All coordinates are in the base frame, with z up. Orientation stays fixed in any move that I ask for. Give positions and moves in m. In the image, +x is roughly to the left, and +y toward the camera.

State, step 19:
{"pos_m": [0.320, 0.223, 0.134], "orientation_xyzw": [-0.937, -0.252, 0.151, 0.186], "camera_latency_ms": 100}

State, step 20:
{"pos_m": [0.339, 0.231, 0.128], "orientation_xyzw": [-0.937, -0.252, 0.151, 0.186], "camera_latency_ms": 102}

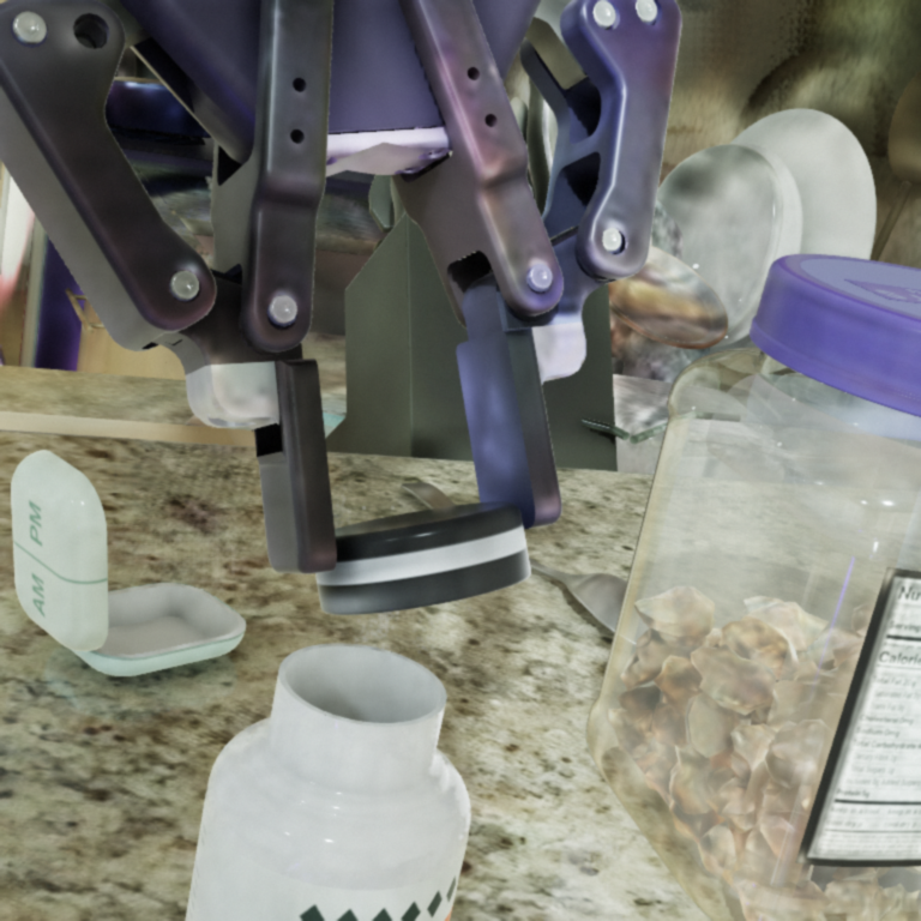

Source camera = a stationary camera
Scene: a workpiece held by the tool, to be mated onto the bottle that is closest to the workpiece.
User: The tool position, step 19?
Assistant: [0.320, 0.223, 0.134]

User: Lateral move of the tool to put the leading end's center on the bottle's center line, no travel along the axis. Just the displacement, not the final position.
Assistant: [0.008, 0.011, 0.000]
